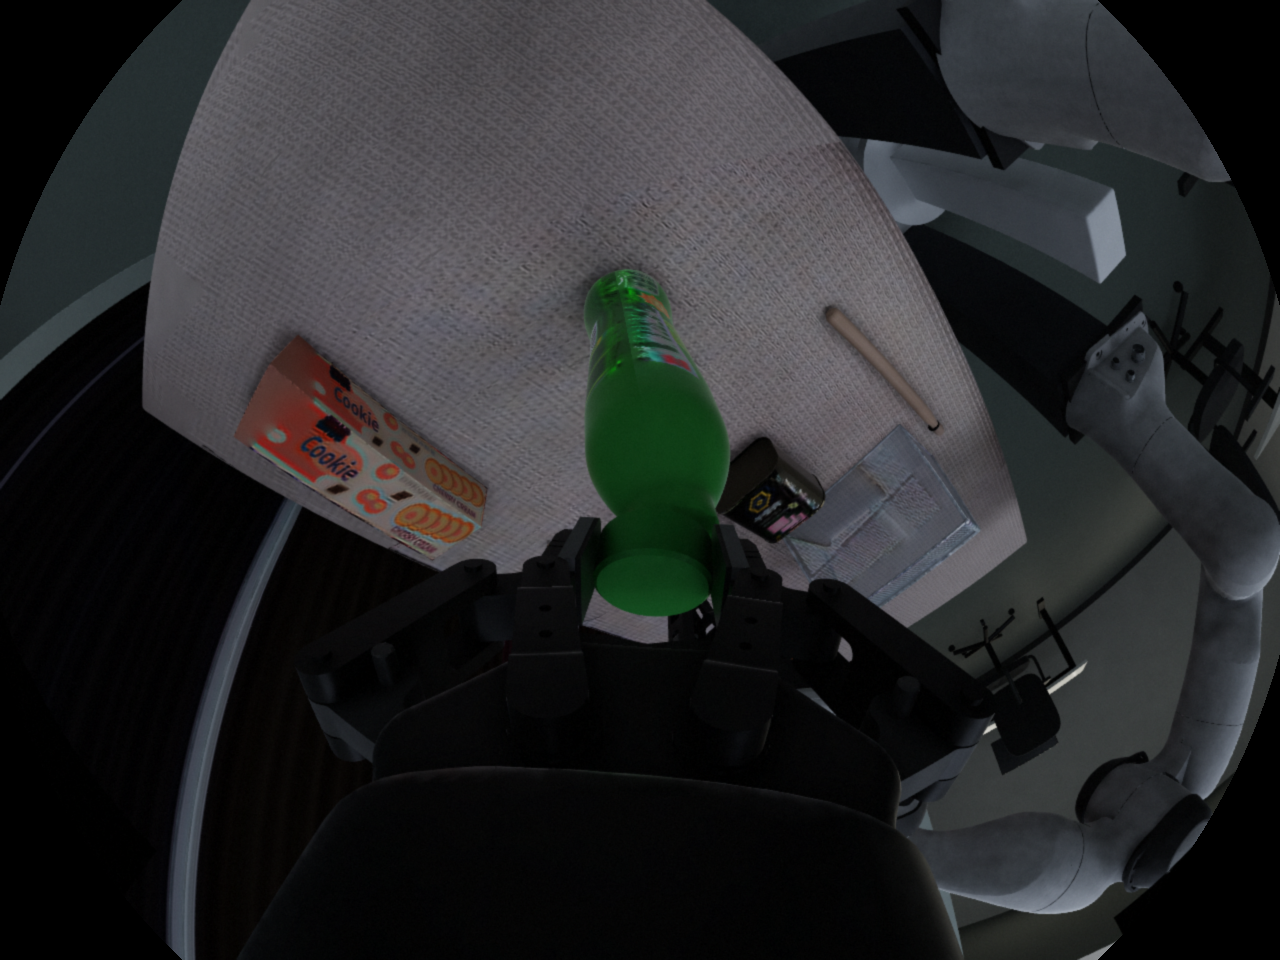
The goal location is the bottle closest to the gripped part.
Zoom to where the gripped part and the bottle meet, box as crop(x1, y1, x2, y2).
crop(570, 470, 800, 700)
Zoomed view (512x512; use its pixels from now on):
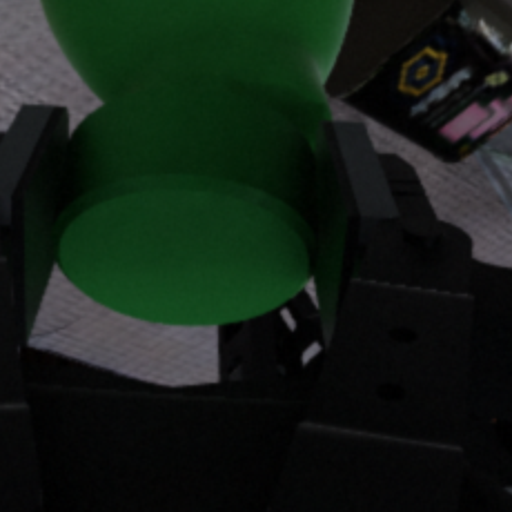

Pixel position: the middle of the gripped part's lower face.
(189, 172)

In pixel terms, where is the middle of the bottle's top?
(237, 156)

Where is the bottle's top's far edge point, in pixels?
(246, 215)

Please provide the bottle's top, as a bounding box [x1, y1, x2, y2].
[138, 86, 334, 217]

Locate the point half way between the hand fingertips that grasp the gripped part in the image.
(189, 185)

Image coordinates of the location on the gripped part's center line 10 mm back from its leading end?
(186, 223)

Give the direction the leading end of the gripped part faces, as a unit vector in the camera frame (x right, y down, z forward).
[0.08, -0.69, 0.72]

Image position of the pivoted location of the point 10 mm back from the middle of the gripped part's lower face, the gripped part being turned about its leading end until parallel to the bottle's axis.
(198, 222)

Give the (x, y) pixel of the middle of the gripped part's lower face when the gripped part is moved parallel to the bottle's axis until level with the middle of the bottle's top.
(185, 145)

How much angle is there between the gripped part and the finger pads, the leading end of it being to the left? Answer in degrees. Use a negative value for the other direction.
0

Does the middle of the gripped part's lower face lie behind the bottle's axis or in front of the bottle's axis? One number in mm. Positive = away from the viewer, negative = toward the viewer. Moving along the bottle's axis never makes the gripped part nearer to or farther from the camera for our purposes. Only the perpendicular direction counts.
-5.2

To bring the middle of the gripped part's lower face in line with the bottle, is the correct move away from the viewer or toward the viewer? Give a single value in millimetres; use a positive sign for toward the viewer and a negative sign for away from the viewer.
-5.2

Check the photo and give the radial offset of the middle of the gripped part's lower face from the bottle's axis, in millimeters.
9.6
